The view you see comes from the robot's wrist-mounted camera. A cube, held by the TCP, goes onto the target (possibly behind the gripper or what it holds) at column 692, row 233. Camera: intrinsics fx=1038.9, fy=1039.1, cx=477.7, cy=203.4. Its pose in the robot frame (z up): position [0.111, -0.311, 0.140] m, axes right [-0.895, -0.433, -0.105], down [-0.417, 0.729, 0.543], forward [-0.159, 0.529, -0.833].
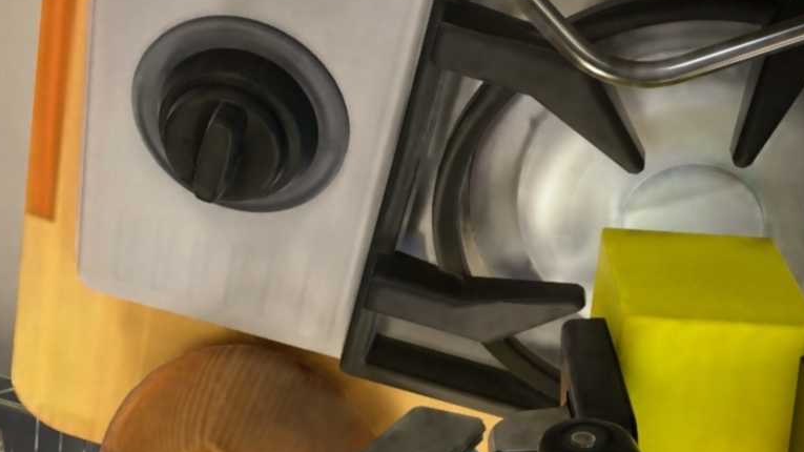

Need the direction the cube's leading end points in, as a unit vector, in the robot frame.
[0.04, 0.16, -0.99]
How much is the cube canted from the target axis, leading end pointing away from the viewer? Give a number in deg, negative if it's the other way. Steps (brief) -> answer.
Leading end at (674, 305)
20 mm back along its center line: (696, 371)
If it were straight, that would be at (680, 383)
The difference has a component of 10.3 px toward the viewer
At about 4.75 px/mm, that's 10.3 / 4.75 = 2.2 mm
Its back end leans asin(2.2 / 20) = 6° that way, so its leading end points away from the viewer
Answer: 6
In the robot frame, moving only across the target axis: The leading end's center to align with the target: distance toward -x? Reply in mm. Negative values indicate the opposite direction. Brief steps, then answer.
Move to the right ≈ 5.0 mm, along [-0.80, -0.60, 0.00]
Move away from the viewer ≈ 17.9 mm, along [-0.60, 0.80, 0.00]
x: 5.0 × -0.8 + 17.9 × -0.6 = -14.7 mm
Answer: 14.7
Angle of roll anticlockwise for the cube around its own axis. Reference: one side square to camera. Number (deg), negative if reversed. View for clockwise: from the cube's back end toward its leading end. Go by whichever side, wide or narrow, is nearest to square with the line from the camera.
-24
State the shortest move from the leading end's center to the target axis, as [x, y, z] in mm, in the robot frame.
[-14.7, 11.4, 0.0]
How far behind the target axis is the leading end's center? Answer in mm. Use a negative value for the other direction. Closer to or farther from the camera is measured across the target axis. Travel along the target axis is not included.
-17.9
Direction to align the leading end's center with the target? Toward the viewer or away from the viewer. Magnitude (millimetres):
17.9 mm away
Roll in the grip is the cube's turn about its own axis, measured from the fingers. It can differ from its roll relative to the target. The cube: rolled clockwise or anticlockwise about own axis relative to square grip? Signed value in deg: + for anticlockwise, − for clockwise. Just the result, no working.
-5
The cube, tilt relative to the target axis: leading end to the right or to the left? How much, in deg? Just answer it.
7° left
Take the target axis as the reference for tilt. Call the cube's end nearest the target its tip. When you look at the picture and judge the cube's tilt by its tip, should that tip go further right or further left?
The tip should go further right.
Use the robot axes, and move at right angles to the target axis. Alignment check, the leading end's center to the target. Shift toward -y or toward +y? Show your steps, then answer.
Move to the right ≈ 5.0 mm, along [-0.80, -0.60, 0.00]
Move away from the viewer ≈ 17.9 mm, along [-0.60, 0.80, 0.00]
y: 5.0 × -0.6 + 17.9 × 0.8 = 11.3 mm
Answer: +y
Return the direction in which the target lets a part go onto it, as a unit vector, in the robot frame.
[0.00, 0.00, -1.00]
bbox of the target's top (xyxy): [626, 176, 761, 286]
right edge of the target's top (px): (761, 226)
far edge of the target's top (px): (698, 286)
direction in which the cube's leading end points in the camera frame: [0.00, -0.43, 0.90]
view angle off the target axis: 35°
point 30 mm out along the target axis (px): (703, 319)
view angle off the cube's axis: 33°
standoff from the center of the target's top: 47.4 mm
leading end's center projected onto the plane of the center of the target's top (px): (662, 166)
